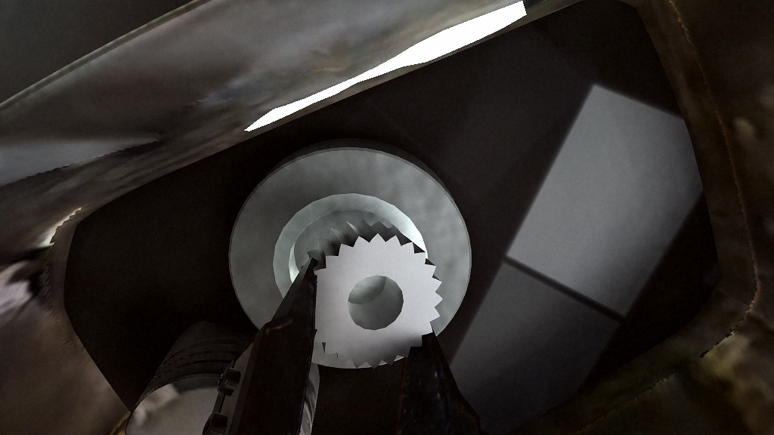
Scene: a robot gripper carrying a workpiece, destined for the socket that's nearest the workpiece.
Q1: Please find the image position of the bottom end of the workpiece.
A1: (361, 280)
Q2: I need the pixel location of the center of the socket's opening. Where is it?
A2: (351, 267)
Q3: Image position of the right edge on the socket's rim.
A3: (412, 271)
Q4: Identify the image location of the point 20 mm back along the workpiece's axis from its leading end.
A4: (375, 302)
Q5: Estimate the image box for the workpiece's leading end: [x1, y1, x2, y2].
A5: [298, 219, 421, 338]
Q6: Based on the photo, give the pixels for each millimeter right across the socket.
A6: 2.9
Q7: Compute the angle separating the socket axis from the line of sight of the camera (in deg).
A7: 25°
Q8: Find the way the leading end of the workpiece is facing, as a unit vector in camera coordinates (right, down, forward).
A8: [-0.24, -0.18, 0.95]
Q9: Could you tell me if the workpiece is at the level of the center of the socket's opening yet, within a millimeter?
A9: No
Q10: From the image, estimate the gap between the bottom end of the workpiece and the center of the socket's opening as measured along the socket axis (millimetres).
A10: 17.5 mm
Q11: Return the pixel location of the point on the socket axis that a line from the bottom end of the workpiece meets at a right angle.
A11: (349, 290)
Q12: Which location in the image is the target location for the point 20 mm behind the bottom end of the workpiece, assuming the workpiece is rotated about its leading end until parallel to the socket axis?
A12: (360, 312)
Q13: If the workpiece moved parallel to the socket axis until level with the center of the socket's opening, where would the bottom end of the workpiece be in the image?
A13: (362, 257)
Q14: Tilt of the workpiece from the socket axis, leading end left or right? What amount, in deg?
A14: Left, 11°
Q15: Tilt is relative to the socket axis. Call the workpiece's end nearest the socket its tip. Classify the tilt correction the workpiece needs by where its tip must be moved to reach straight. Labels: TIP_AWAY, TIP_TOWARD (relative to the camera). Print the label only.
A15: TIP_TOWARD
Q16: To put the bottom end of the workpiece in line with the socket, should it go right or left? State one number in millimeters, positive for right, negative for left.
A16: -3.7
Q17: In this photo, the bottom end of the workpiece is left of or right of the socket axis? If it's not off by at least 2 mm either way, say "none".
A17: Right
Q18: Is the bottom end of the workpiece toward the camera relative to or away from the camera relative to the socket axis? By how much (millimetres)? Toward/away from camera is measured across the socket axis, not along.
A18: Toward, 4.0 mm
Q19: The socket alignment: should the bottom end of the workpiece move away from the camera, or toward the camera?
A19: Away
